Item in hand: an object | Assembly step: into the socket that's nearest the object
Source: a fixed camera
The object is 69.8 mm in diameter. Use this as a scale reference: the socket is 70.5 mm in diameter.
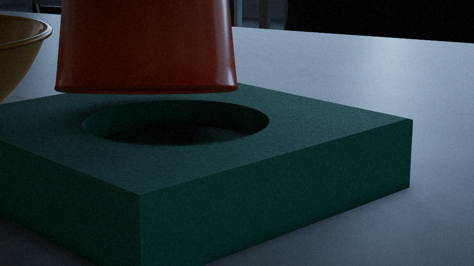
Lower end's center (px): x=147, y=91
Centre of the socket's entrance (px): x=176, y=120
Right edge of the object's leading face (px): x=238, y=91
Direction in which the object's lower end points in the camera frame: [0.01, 1.00, 0.01]
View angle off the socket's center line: 76°
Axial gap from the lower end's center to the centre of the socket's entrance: 10 mm
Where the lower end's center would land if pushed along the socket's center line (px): x=148, y=116
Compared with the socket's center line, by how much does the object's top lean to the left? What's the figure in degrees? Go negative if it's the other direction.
-1
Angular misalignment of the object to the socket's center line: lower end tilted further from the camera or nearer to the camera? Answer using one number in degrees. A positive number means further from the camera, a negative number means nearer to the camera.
-14
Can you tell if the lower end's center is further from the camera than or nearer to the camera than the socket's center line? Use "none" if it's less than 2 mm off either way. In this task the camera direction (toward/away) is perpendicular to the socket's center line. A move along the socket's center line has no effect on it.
Further
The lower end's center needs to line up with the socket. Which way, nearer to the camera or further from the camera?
Nearer
